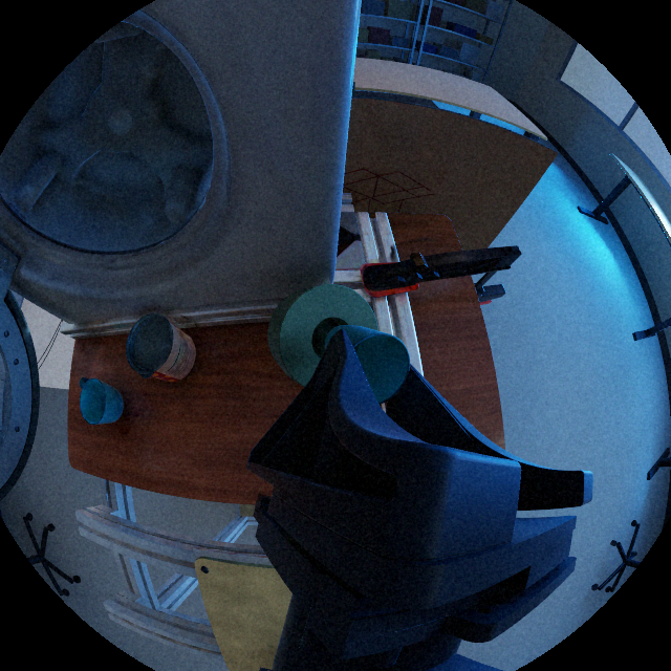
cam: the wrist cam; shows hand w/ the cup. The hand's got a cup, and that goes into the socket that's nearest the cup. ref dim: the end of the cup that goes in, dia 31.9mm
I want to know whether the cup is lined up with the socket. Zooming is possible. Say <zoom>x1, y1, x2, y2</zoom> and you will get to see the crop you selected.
<zoom>270, 280, 400, 410</zoom>
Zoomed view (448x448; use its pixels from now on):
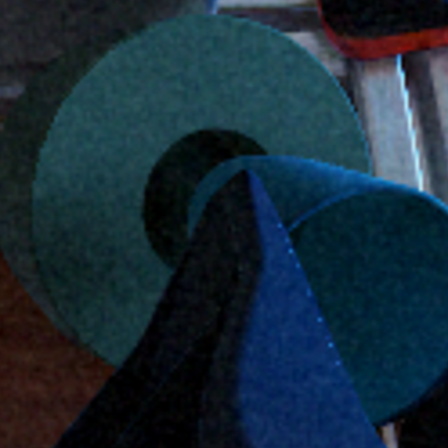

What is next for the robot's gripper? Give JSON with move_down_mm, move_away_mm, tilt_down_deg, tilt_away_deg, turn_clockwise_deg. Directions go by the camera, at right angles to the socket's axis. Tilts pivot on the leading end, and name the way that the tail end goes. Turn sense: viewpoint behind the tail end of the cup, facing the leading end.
{"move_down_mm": -0.1, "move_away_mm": -0.5, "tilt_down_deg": -10, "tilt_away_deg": 5, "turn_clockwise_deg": 0}

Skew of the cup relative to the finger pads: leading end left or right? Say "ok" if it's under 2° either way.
left

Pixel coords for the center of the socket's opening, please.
(215, 205)

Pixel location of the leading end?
(246, 215)

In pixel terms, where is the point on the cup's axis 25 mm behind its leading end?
(293, 254)

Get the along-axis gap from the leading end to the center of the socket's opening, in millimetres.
14 mm

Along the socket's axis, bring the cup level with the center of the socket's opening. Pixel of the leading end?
(217, 207)

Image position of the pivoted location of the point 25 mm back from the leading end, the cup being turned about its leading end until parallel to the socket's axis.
(310, 232)
